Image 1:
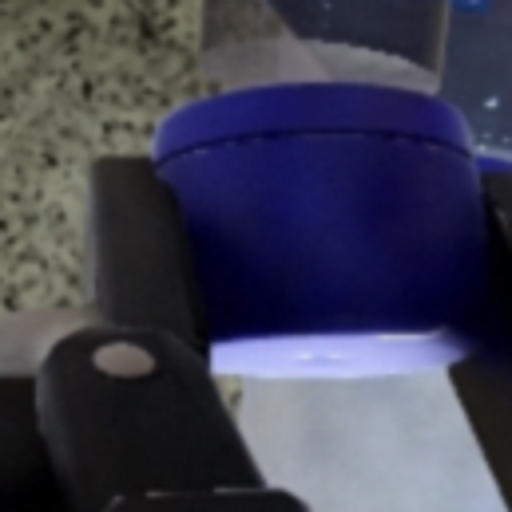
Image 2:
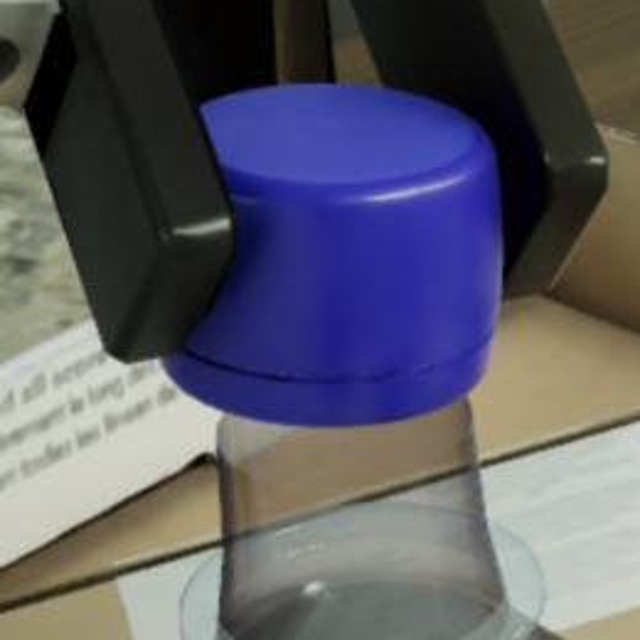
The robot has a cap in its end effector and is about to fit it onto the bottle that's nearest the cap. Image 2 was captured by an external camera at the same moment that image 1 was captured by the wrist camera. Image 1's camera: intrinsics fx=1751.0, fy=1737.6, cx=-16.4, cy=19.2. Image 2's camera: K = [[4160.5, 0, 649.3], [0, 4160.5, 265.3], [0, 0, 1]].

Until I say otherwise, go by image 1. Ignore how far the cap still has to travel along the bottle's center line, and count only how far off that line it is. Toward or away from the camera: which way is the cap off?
Toward the camera
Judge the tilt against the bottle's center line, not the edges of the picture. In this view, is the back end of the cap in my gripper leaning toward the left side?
No
